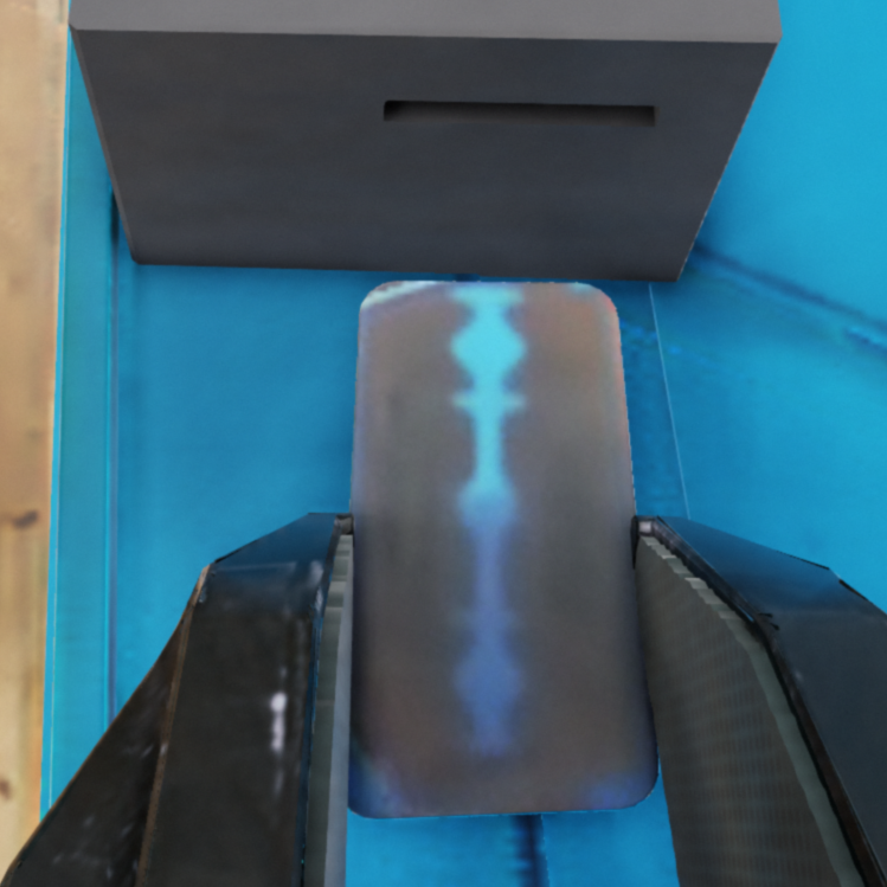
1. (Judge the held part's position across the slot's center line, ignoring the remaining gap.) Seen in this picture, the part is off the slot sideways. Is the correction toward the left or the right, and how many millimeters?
Toward the right, 3.0 mm
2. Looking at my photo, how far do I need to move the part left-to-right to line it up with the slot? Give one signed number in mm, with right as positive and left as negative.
+3.0 mm
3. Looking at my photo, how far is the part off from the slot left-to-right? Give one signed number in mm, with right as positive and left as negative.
-3.0 mm
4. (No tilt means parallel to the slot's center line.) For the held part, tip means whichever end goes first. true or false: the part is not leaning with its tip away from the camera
true
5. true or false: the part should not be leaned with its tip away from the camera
false
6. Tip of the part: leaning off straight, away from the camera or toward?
Toward
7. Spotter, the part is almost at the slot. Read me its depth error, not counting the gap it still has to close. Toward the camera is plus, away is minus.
+3.9 mm
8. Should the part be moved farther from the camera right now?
Yes
